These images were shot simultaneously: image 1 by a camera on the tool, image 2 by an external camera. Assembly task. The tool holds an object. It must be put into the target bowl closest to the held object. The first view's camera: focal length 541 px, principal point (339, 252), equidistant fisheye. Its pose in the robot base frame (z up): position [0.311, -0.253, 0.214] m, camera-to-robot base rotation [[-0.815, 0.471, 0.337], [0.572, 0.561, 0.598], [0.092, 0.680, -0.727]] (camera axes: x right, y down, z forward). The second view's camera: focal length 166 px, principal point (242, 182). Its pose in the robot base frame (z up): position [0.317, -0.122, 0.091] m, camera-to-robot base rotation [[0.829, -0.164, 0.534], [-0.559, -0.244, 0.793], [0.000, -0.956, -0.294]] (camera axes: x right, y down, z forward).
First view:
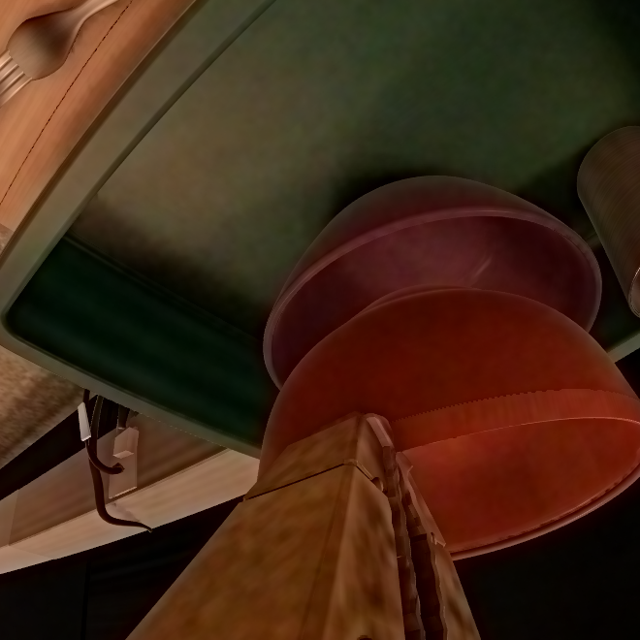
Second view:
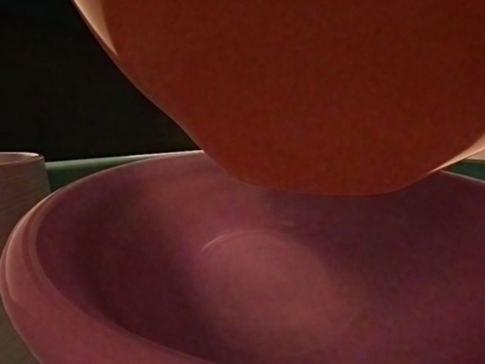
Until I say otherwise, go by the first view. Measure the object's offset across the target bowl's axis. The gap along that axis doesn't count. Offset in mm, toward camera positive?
16.4 mm
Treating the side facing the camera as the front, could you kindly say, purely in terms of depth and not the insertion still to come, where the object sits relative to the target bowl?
In front of it
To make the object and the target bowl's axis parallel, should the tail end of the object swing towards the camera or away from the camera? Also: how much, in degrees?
1° towards
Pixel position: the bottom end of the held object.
(421, 333)
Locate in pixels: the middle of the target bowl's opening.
(440, 346)
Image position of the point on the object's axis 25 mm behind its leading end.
(433, 382)
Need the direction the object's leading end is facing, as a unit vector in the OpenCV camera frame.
[-0.10, -0.69, 0.72]
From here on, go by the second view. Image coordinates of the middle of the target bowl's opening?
(269, 166)
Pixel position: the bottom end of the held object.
(300, 168)
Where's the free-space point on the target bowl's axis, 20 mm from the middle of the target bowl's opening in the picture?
(271, 124)
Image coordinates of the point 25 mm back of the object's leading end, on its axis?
(307, 102)
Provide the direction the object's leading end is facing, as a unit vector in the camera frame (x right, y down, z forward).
[0.00, 0.96, 0.28]
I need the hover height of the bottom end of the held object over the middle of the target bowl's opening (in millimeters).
2.2
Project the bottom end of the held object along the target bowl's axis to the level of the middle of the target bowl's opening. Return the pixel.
(300, 173)
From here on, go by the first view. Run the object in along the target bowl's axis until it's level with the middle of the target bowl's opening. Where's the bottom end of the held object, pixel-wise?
(420, 329)
